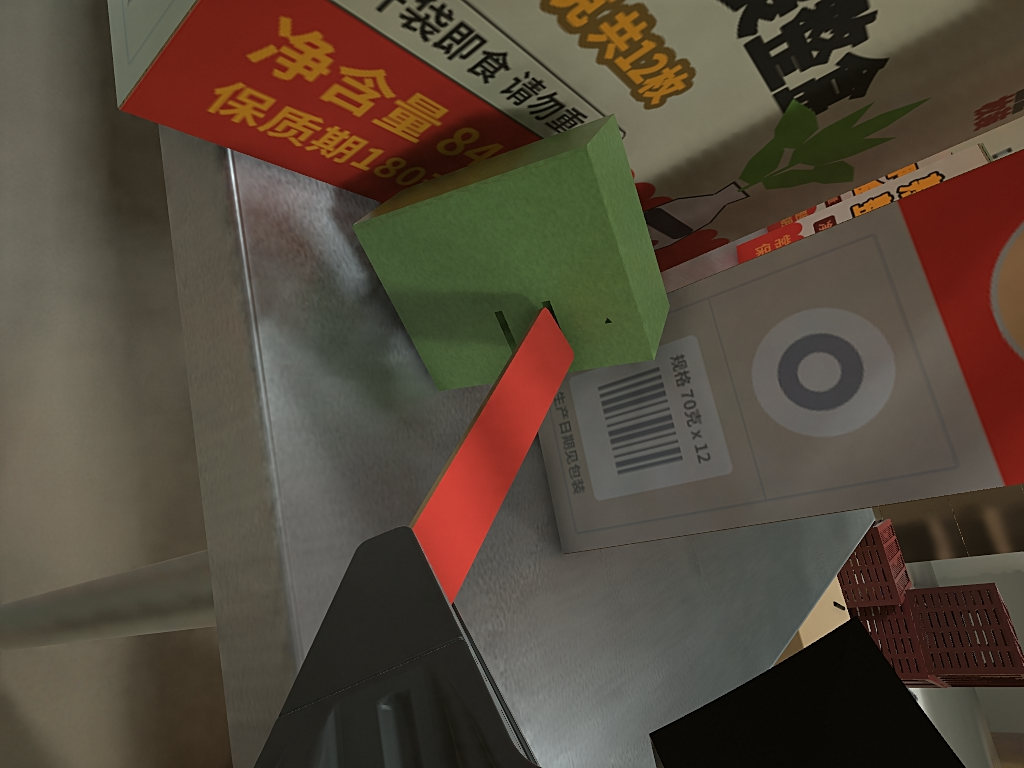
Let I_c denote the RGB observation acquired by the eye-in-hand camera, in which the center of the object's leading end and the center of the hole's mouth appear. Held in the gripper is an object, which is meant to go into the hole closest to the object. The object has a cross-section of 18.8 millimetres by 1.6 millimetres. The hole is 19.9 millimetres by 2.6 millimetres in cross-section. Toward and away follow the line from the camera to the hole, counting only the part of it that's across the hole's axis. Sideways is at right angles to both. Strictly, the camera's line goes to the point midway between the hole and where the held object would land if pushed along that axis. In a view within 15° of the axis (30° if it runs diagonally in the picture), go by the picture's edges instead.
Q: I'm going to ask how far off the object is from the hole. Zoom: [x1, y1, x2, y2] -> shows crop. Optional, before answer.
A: [380, 240, 670, 530]
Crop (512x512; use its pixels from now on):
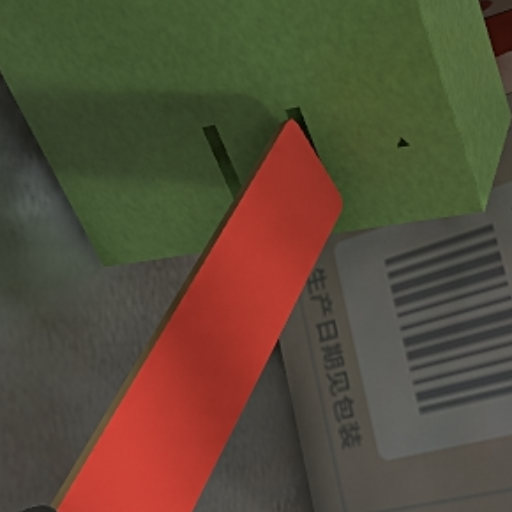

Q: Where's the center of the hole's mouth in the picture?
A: (312, 159)

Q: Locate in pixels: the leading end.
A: (315, 160)

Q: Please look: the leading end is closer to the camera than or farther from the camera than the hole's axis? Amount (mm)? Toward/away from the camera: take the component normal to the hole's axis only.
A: Closer, 3 mm

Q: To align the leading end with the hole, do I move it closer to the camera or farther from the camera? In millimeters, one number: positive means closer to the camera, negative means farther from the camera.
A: -3

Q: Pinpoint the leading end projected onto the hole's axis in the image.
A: (305, 172)

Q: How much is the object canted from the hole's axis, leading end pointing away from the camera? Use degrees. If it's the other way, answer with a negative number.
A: -10

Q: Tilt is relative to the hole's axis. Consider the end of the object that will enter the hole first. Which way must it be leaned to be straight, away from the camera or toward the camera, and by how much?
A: Away from the camera, 10°

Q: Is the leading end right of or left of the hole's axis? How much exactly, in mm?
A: 0 mm

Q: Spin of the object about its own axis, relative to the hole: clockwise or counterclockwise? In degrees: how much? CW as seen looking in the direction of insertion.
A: Counterclockwise, 6°

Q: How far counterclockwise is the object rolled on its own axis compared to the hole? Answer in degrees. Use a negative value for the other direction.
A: 6

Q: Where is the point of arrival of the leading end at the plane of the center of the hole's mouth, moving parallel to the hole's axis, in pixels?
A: (321, 148)

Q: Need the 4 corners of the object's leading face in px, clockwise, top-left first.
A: (284, 117), (292, 115), (344, 202), (336, 203)

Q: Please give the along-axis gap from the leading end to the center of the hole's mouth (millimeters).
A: 4 mm

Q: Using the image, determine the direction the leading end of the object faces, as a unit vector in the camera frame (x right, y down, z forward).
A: [0.39, -0.68, 0.63]

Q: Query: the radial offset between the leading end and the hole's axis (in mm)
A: 3 mm
